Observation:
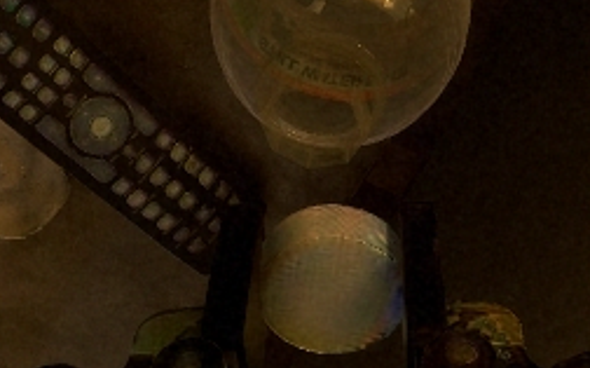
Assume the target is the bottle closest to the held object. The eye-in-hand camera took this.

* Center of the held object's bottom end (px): [333, 266]
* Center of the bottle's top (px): [313, 126]
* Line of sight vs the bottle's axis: 38 degrees
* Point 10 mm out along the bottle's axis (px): [306, 156]
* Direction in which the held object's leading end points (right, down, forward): [-0.01, -0.59, 0.81]
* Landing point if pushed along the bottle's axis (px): [352, 155]

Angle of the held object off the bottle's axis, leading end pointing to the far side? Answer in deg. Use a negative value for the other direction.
9

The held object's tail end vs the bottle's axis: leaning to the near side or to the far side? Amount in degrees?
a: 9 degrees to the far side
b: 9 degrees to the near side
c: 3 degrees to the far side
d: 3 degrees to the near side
b

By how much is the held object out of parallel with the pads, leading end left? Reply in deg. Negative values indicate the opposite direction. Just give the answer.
0

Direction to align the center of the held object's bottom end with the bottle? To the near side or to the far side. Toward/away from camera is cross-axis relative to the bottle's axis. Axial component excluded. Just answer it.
Near side

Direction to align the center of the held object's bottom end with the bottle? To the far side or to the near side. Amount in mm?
Near side, 5.6 mm

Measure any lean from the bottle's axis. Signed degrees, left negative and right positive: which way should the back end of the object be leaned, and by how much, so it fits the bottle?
-5°

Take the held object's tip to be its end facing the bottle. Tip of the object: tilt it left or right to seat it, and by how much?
Right by 5°
